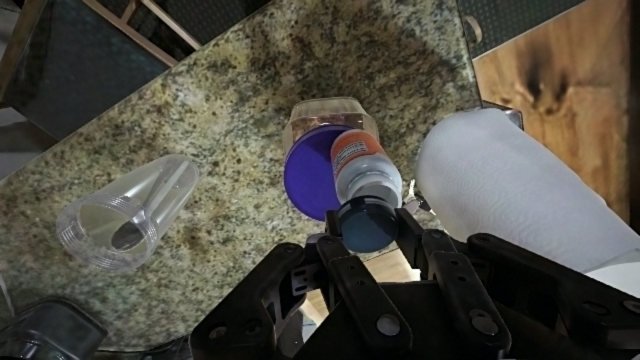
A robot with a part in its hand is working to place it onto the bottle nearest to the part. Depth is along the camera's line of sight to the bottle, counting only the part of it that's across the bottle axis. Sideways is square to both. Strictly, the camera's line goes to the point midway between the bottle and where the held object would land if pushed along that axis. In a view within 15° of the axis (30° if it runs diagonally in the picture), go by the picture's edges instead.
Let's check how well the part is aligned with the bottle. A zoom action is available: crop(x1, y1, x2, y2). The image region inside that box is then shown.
crop(270, 150, 410, 290)
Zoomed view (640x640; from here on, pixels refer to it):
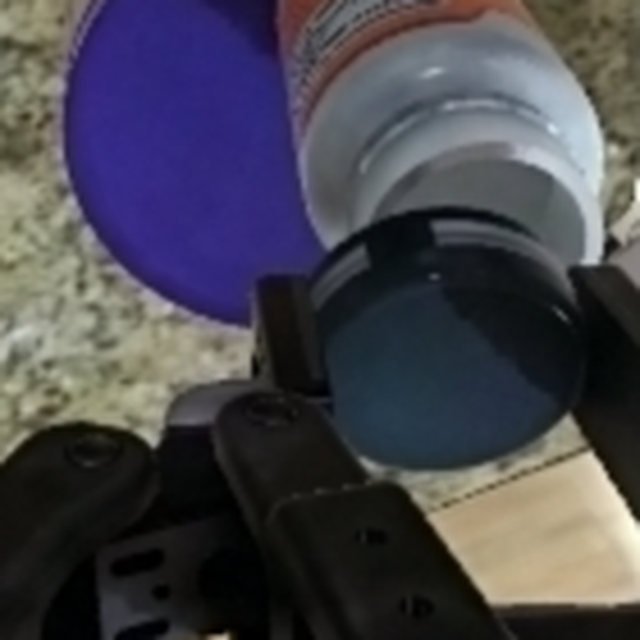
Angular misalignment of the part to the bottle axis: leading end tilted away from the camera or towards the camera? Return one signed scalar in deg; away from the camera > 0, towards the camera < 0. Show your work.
Leading end at [431, 310]
10 mm back along its center line: [444, 361]
If it were straight, that would be at [443, 353]
The difference has a component of 8.6 px away from the camera
At about 5.93 px/mm, that's 8.6 / 5.93 = 1.5 mm
Its tail end leans asin(1.5 / 10) = 9° that way, so its leading end points towards the camera
Answer: -9
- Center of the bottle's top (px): [483, 250]
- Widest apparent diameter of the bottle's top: 246 px
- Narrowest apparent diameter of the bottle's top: 201 px
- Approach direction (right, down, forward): [-0.02, -0.44, 0.90]
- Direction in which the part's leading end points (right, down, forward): [-0.04, -0.57, 0.82]
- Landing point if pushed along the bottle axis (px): [419, 272]
